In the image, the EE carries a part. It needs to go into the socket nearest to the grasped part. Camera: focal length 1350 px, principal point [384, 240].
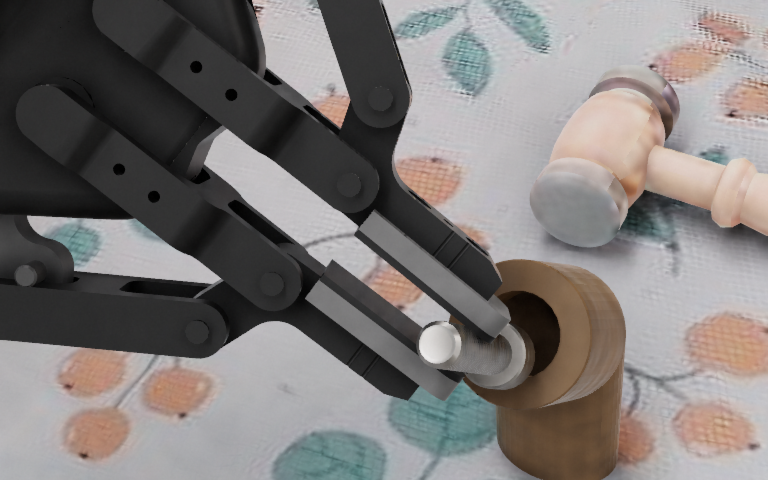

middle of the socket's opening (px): [517, 334]
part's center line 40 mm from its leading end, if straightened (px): [442, 362]
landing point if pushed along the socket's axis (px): [506, 355]
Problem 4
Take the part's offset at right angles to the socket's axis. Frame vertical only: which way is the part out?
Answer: Toward the bottom
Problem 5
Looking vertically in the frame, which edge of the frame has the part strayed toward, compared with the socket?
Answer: The bottom edge
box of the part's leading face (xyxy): [470, 322, 536, 389]
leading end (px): [503, 355]
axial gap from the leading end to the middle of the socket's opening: 2 mm
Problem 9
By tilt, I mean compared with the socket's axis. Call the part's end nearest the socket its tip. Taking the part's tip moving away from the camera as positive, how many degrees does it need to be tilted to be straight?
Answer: -3.1°
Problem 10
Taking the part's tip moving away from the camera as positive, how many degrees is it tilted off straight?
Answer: 3.1°
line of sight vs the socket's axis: 17.7 deg
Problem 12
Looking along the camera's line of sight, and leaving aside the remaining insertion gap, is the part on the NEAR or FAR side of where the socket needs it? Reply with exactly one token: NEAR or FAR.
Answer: FAR
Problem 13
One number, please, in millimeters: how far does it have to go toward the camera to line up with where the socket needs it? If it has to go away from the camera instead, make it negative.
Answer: +3 mm
